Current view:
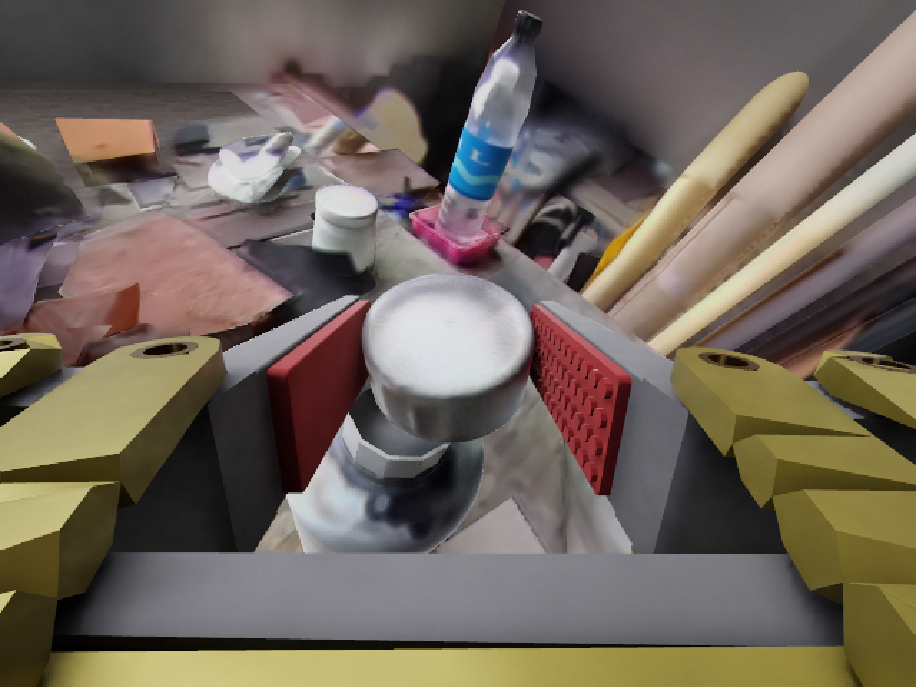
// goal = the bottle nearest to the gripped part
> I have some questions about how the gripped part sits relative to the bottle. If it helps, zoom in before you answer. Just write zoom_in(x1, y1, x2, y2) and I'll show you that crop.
zoom_in(300, 290, 600, 590)
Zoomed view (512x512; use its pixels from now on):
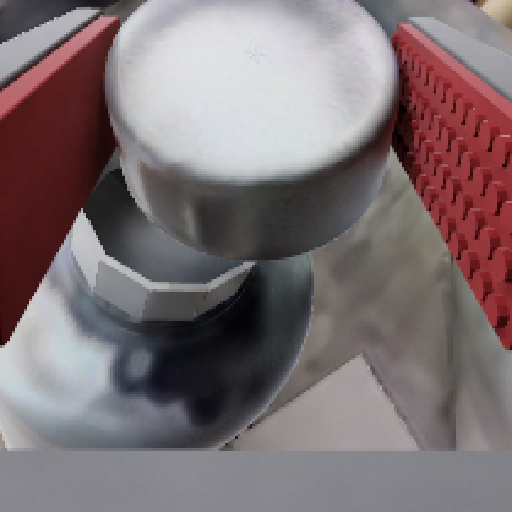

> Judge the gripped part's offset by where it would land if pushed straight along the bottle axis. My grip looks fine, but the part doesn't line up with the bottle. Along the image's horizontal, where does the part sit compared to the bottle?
To the right of it.

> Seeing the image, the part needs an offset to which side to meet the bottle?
The left
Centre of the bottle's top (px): (180, 194)
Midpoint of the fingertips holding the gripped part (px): (255, 78)
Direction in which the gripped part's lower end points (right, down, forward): [-0.03, 0.65, 0.76]
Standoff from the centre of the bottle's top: 24 mm

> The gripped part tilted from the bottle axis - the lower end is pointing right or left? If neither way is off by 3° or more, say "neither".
Right
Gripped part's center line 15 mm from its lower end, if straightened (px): (279, 89)
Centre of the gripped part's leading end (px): (254, 139)
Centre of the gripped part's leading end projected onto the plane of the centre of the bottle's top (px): (224, 202)
